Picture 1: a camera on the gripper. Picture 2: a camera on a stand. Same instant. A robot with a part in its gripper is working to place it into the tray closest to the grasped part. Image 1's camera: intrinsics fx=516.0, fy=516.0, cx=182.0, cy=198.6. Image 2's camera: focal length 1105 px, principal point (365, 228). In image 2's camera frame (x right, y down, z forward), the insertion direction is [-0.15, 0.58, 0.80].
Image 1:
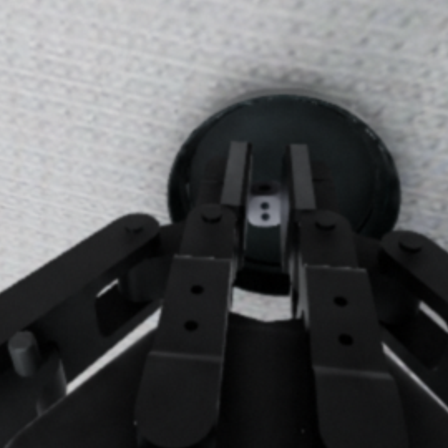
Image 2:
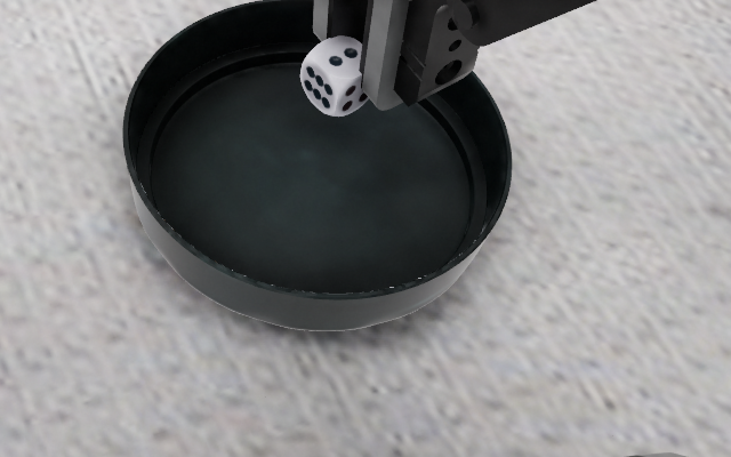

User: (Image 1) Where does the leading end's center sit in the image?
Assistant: (265, 194)
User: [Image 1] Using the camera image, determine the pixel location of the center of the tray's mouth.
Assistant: (279, 206)
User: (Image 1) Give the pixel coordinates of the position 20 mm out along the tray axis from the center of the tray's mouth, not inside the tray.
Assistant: (278, 237)
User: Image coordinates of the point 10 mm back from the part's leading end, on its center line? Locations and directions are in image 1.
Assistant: (265, 209)
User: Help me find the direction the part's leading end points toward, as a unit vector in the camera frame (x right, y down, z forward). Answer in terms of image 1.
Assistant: [0.15, -0.48, 0.86]
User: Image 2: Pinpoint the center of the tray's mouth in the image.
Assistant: (322, 132)
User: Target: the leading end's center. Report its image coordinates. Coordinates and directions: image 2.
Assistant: (335, 94)
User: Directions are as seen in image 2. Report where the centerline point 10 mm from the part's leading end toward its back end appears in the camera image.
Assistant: (342, 61)
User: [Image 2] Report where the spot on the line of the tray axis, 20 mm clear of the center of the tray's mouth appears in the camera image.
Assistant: (334, 65)
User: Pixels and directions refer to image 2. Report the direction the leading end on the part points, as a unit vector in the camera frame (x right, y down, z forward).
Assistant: [-0.16, 0.57, 0.81]
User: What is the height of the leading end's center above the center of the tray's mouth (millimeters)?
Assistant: 3.6
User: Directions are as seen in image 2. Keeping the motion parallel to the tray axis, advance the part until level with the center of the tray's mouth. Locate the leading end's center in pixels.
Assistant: (333, 106)
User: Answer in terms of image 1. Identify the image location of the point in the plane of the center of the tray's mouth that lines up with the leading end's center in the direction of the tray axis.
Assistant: (266, 190)
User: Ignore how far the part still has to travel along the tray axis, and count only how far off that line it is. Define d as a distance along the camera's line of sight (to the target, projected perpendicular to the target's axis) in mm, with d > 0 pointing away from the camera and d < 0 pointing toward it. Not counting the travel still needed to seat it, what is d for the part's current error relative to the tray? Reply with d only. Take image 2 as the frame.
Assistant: 7.9
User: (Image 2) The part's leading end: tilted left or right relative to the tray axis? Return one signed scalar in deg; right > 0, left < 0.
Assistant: 0
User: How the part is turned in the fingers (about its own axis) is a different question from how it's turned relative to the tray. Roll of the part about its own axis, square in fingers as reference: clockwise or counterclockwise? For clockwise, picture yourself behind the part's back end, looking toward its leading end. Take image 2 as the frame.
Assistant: counterclockwise
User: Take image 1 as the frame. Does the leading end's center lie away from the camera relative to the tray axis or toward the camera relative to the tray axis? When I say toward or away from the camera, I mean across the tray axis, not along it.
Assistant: toward
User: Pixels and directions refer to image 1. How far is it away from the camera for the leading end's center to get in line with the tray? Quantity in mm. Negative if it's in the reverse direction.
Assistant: 6.4
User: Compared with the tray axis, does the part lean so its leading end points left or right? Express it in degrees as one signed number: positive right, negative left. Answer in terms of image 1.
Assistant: -1
